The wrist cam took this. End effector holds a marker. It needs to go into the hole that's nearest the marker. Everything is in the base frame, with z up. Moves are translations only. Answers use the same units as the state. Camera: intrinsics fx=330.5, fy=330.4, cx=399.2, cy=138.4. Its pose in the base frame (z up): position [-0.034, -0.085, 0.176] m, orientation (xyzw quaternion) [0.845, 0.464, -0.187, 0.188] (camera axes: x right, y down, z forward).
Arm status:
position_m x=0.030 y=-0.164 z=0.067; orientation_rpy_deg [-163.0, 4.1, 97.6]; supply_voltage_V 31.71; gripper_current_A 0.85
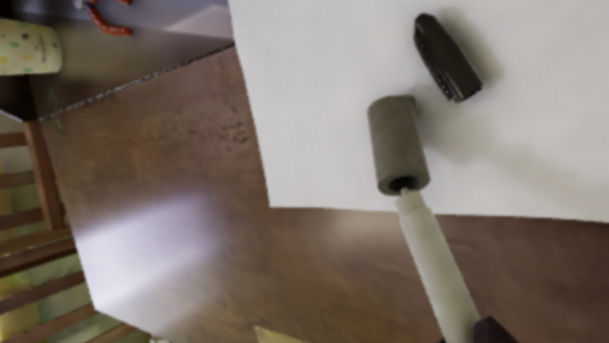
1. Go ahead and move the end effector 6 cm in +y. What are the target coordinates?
x=0.030 y=-0.104 z=0.067

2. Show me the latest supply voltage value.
31.71 V
